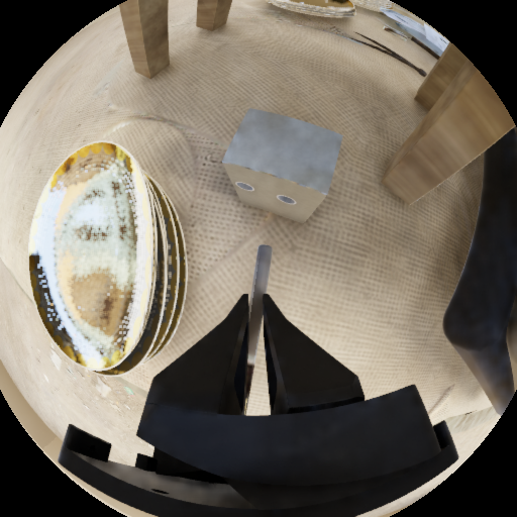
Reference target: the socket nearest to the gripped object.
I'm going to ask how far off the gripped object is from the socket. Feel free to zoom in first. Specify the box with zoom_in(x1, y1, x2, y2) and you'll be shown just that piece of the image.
zoom_in(190, 150, 330, 290)
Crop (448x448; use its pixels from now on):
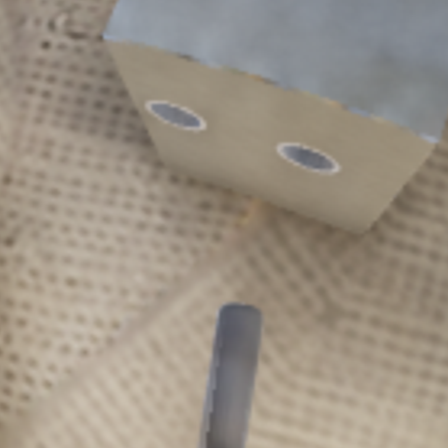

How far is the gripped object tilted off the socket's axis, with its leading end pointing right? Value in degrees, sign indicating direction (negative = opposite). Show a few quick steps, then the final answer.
Leading end at [242, 305]
20 mm back along its center line: [226, 411]
If it were straight, that would be at [206, 405]
The difference has a component of 20.9 px right
At about 5.32 px/mm, that's 20.9 / 5.32 = 3.9 mm
Its back end leans asin(3.9 / 20) = 11° that way, so its leading end points left
=> -11

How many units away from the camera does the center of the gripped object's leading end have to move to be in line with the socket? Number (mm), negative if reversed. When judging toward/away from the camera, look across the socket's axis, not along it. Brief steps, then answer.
Leading end at [242, 305], socket at [308, 158]
Gap along the axis ≈ 34.2 mm
Pushed straight in, it lands at [300, 143]
Its miss has a component of 11.9 px toward the camera
Scale that way ≈ 1.6 px/mm
Offset = 11.9 / 1.6 = 7.4 mm
=> 7.4

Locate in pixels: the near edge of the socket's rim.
[311, 149]

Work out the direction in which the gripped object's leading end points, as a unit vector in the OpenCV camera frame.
[0.15, -0.98, 0.11]
